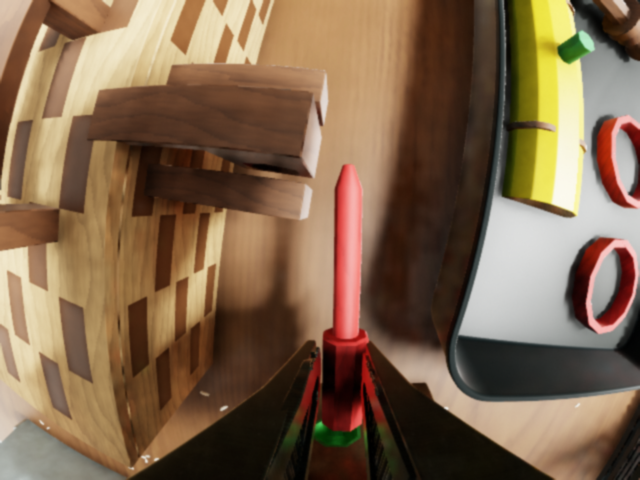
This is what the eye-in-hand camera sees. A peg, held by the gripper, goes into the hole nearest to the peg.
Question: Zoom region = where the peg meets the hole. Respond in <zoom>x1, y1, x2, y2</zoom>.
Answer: <zoom>190, 270, 400, 480</zoom>
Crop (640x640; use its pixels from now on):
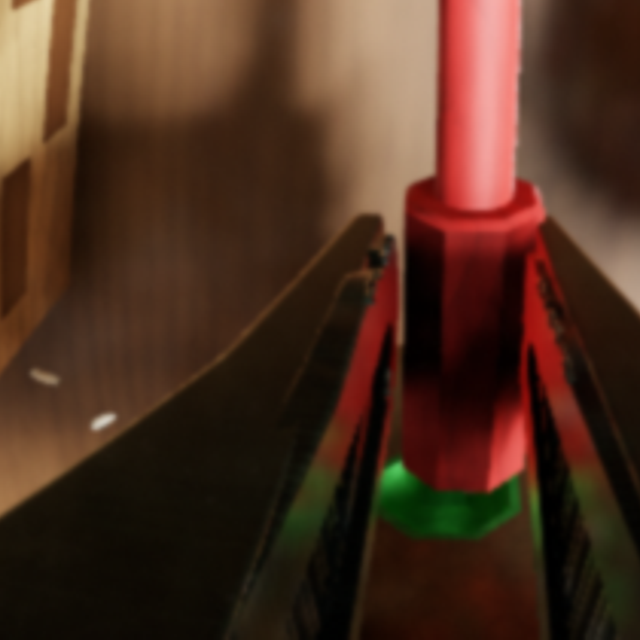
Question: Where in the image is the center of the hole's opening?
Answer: (445, 490)
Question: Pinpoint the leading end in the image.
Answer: (461, 457)
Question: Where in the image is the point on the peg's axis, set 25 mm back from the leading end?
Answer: (470, 285)
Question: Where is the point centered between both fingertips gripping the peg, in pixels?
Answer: (469, 258)
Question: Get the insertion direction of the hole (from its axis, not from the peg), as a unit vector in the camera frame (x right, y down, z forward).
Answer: [-0.02, 0.99, 0.10]
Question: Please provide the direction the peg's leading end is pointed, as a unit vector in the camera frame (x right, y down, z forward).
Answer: [0.00, 0.99, 0.12]
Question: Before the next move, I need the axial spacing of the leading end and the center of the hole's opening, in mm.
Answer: 7.2
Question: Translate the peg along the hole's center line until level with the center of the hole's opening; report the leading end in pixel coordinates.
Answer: (458, 500)
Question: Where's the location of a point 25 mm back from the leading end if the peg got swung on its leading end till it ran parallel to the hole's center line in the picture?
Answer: (473, 282)
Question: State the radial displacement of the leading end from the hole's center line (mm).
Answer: 2.5
